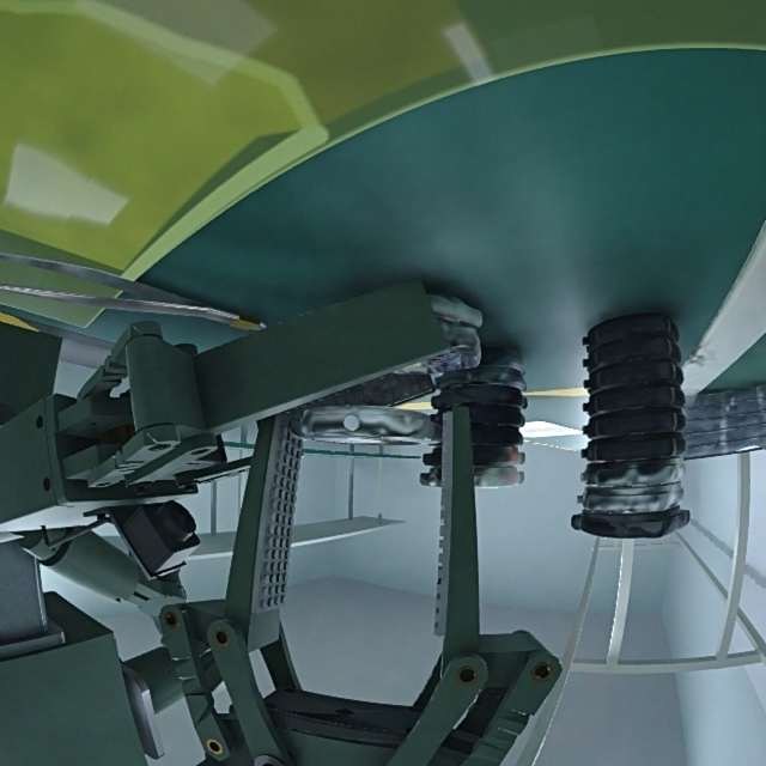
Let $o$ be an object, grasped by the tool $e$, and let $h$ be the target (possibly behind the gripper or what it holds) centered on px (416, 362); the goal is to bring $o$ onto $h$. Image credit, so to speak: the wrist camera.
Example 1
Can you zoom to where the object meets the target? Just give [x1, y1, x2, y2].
[160, 170, 590, 600]
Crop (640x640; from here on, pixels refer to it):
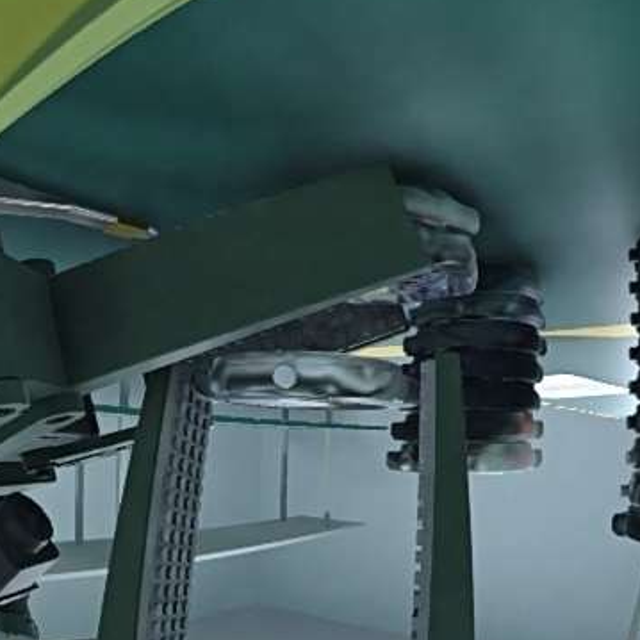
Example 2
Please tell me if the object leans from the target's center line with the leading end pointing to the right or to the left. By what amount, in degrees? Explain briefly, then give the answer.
Leading end at [308, 364]
10 mm back along its center line: [306, 407]
If it were straight, that would be at [306, 407]
The difference has a component of 0.5 px to the left
At about 4.42 px/mm, that's 0.5 / 4.42 = 0.1 mm
Its tail end leans asin(0.1 / 10) = 1° that way, so its leading end points to the right
Answer: 1 degree right
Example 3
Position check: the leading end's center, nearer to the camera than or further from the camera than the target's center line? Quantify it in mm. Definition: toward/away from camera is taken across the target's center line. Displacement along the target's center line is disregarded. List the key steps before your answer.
Leading end at [308, 364], target at [381, 286]
Gap along the axis ≈ 20.4 mm
Pushed straight on, it lands at [310, 277]
Its miss has a component of 7.5 px nearer to the camera
Scale that way ≈ 1.13 px/mm
Offset = 7.5 / 1.13 = 6.6 mm
Answer: 6.6 mm nearer
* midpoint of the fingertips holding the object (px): [308, 369]
